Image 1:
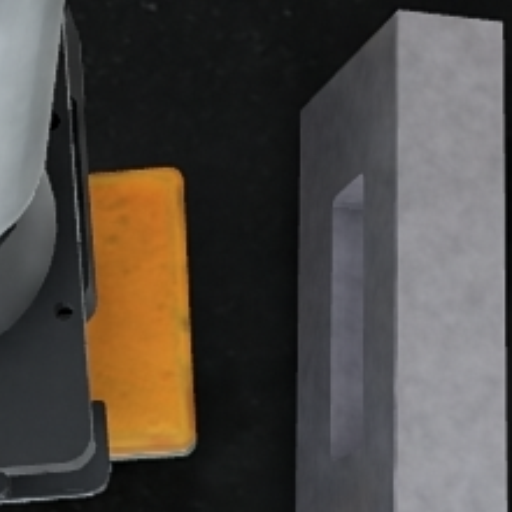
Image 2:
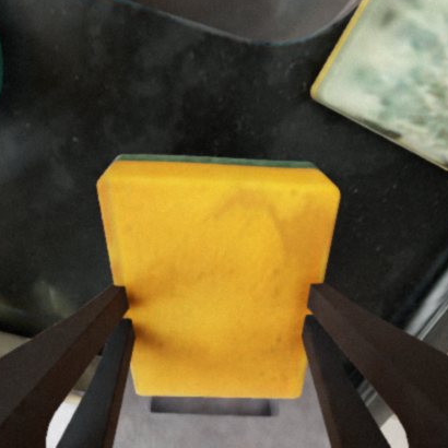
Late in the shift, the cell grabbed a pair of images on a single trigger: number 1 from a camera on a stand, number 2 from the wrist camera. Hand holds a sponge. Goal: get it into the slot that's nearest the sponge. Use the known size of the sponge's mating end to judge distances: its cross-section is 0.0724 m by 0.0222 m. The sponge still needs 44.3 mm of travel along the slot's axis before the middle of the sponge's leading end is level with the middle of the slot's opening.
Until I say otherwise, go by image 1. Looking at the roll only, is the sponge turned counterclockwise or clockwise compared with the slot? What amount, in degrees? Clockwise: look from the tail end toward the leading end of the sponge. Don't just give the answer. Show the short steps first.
Across its leading end, its midline runs from (182, 179) to (197, 446)
Matched to the slot, that would run from (182, 180) to (197, 445)
So it's rolled about 1° clockwise
=> 1° clockwise
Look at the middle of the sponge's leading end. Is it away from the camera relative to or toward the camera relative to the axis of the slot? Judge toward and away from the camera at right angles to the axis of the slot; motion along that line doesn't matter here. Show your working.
Image 1: leading end at (190, 311), slot at (347, 318)
Image 2: leading end at (216, 373), slot at (213, 389)
Let g be the gap along the axis, d the offset away from image 1's camera, and s the offset downward in image 1
s ≈ 1.5 mm
In image 1 it looks 40.0 mm out along the axis: 0.94 g + 0.34 d = 40.0
In image 2 it looks 6.0 mm out along the axis: 0.24 g + 0.96 d - 0.13 s = 6.0
Solving: g = 44.2 mm, d = -4.6 mm
=> Toward
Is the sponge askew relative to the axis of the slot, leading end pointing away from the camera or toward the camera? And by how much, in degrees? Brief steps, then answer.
If it were straight, the sponge would be seen about 75° from end-on
It's seen about 90° from end-on
Its tail end leans 90 - 75 = 15° away from the camera, so its leading end points toward the camera
=> 15° toward
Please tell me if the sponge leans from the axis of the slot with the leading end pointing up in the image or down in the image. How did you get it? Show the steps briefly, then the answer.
Leading end at (190, 311)
20 mm back along its center line: (113, 316)
If it were straight, that would be at (114, 305)
The difference has a component of 11.0 px down in the image
At about 3.89 px/mm, that's 11.0 / 3.89 = 2.8 mm
Its tail end leans asin(2.8 / 20) = 8° that way, so its leading end points up in the image
=> Up
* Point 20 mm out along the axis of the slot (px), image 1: (275, 312)
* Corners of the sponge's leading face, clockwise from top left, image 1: (182, 167), (197, 439), (197, 452), (183, 191)
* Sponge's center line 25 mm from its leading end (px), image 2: (217, 337)
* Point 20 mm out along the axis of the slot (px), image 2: (216, 378)
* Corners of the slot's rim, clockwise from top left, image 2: (152, 363), (273, 368), (280, 417), (146, 412)
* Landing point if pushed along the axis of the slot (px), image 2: (209, 397)
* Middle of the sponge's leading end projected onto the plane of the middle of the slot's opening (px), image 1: (352, 324)
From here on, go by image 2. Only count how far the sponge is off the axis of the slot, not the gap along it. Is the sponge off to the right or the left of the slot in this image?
The left
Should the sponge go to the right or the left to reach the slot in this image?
The right
